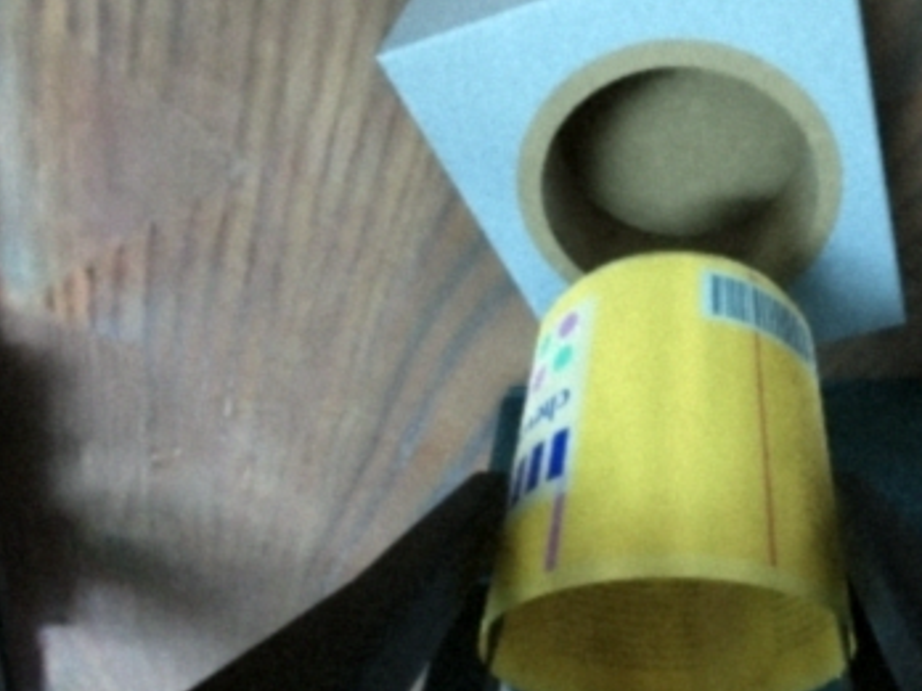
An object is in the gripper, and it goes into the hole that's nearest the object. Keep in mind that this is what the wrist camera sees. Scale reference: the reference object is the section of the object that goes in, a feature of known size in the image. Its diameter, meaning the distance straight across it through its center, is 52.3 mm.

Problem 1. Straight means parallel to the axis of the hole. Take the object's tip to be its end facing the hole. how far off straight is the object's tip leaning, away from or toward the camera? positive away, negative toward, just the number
-4°
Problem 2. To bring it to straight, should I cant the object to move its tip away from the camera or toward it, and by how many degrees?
Tip away from the camera, 4°
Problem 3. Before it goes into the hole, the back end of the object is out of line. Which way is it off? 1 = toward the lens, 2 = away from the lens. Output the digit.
2
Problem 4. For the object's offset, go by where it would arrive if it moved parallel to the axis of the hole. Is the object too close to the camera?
No.
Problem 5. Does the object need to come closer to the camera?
Yes.
